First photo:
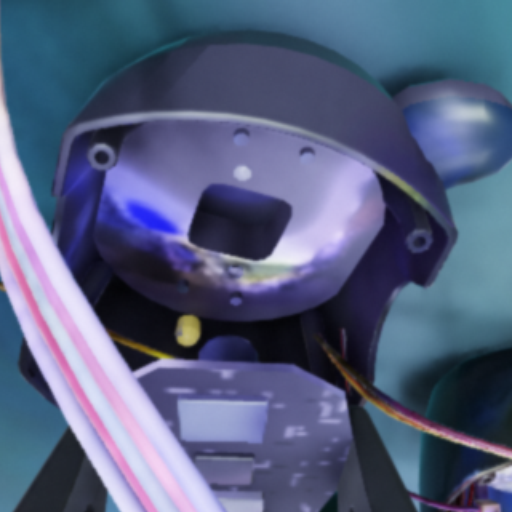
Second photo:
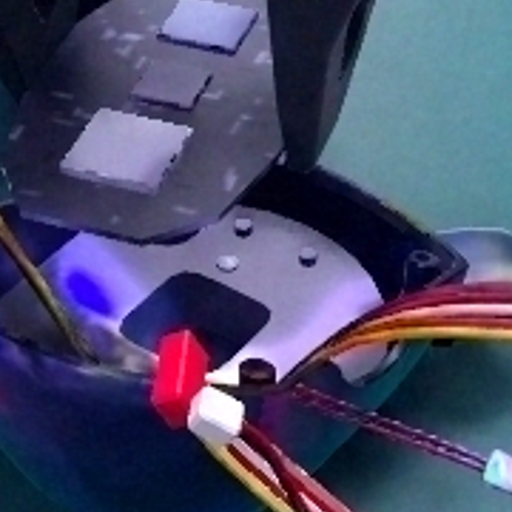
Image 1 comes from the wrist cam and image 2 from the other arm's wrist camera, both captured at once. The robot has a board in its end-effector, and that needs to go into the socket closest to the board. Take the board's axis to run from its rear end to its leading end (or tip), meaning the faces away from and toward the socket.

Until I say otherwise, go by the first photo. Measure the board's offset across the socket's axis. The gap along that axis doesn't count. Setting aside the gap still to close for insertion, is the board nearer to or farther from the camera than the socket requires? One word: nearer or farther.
farther
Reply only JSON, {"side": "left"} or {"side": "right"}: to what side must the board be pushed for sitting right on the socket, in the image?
{"side": "right"}
